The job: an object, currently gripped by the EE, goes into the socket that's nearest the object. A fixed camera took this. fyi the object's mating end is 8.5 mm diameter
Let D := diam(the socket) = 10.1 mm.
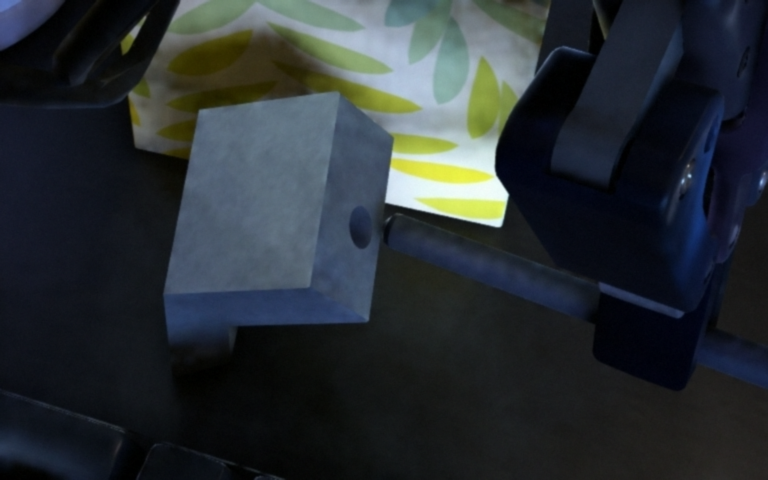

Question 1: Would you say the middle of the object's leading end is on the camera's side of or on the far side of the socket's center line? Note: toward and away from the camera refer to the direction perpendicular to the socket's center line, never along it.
Far side
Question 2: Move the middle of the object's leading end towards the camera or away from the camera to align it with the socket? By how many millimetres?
8.0 mm towards
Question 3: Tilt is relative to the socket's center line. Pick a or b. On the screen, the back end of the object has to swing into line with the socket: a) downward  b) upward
b
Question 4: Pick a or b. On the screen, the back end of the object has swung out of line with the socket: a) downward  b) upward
a
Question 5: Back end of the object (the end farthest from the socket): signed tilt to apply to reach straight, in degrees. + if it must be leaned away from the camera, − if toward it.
-5°
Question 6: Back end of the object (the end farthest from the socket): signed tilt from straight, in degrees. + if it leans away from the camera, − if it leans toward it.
5°
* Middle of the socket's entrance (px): (360, 227)
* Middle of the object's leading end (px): (383, 226)
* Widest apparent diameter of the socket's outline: 43 px
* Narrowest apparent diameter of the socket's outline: 23 px
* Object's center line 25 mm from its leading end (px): (477, 261)
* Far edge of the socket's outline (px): (372, 226)
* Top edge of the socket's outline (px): (359, 205)
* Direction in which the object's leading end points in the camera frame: [-0.86, -0.32, 0.40]
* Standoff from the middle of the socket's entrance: 1.4 mm
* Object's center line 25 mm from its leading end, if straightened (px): (477, 219)
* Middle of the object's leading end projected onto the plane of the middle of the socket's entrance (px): (378, 226)
